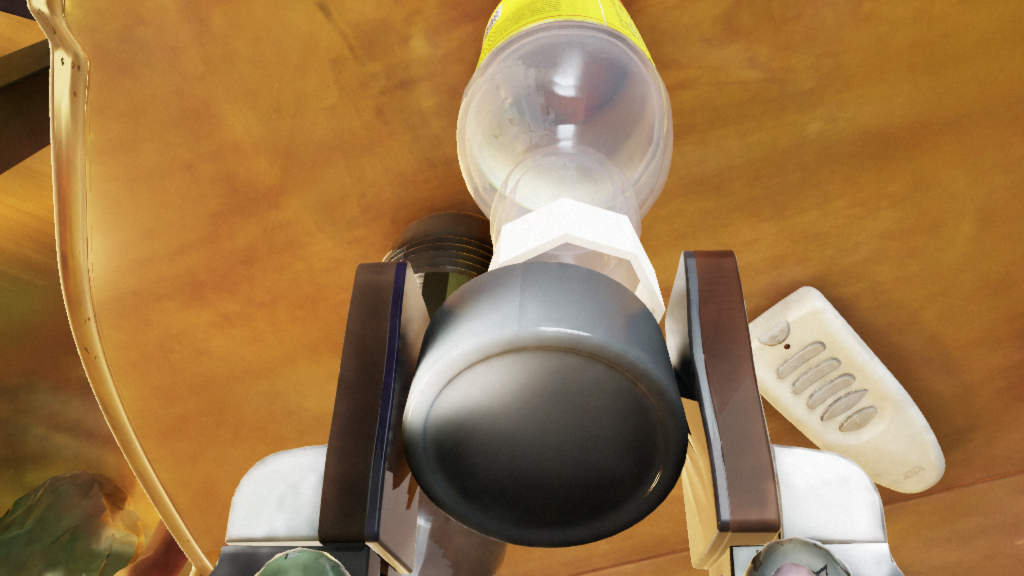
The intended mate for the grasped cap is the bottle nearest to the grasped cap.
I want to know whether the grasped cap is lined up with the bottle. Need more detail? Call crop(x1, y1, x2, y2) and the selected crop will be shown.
crop(350, 176, 750, 576)
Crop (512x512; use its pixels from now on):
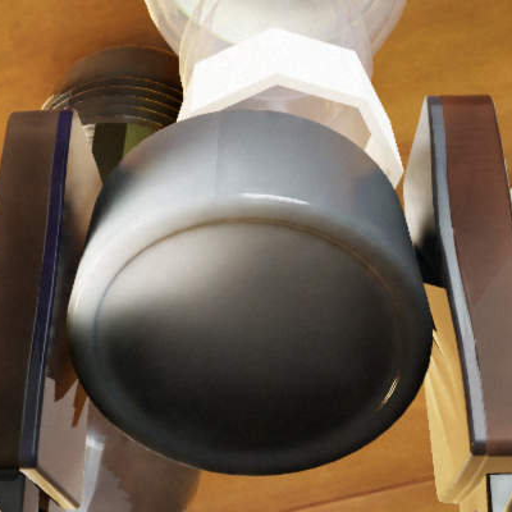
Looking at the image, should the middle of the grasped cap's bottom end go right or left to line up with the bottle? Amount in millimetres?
right, 4.5 mm
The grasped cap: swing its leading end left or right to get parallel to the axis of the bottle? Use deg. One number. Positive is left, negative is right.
0
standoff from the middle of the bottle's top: 16.6 mm
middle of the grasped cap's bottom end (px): (247, 244)
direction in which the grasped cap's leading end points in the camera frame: [0.03, -0.50, 0.87]
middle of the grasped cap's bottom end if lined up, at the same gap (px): (288, 258)
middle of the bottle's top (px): (282, 179)
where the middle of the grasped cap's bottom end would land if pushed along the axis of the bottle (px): (246, 166)
